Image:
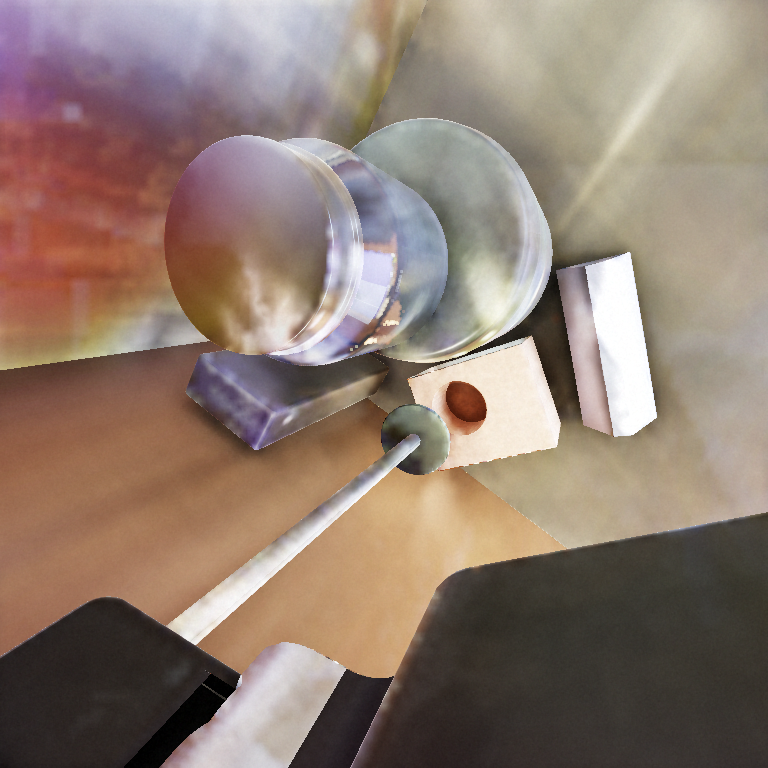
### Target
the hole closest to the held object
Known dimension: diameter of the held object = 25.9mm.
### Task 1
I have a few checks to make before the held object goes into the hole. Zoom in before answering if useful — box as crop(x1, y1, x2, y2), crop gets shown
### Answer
crop(200, 280, 500, 580)
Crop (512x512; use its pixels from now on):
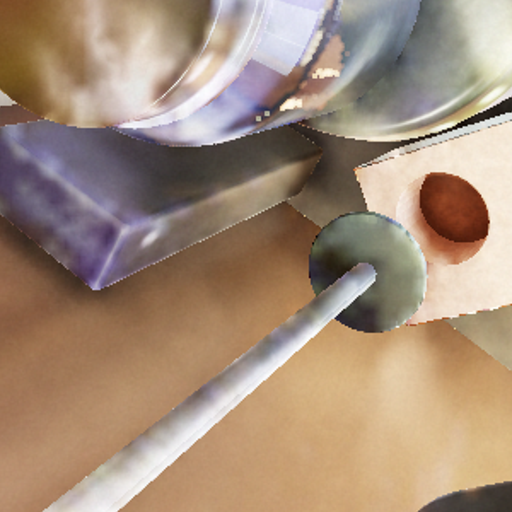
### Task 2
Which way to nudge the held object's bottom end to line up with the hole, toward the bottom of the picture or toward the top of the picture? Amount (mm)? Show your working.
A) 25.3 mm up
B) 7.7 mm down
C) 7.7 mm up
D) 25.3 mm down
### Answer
Leading end at (367, 271), hole at (441, 219)
Gap along the axis ≈ 79.1 mm
Pushed straight in, it lands at (454, 195)
Its miss has a component of 24.7 px toward the top of the picture
Scale that way ≈ 3.21 px/mm
Offset = 24.7 / 3.21 = 7.7 mm
So: B
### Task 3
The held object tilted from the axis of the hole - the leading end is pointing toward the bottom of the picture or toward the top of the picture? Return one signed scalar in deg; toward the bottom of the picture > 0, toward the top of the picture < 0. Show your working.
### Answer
Leading end at (367, 271)
50 mm back along its center line: (257, 363)
If it were straight, that would be at (259, 365)
The difference has a component of 2.6 px toward the top of the picture
At about 6.17 px/mm, that's 2.6 / 6.17 = 0.4 mm
Its rear end leans asin(0.4 / 50) = 0° that way
So: 0
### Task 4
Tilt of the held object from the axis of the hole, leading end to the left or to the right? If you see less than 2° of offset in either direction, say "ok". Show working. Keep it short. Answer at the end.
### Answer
Leading end at (367, 271)
50 mm back along its center line: (257, 363)
If it were straight, that would be at (259, 365)
The difference has a component of 1.3 px to the left
At about 6.0 px/mm, that's 1.3 / 6.0 = 0.2 mm
Its rear end leans asin(0.2 / 50) = 0° that way
So: ok
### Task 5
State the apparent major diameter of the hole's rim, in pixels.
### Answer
97 px
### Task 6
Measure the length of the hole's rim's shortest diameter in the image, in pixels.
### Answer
90 px
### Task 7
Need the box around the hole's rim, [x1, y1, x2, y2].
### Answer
[396, 172, 489, 265]
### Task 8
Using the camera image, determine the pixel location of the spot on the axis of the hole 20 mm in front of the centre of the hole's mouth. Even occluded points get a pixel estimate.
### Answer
(424, 235)
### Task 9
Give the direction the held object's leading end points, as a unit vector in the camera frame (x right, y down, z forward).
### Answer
[0.40, -0.17, 0.90]
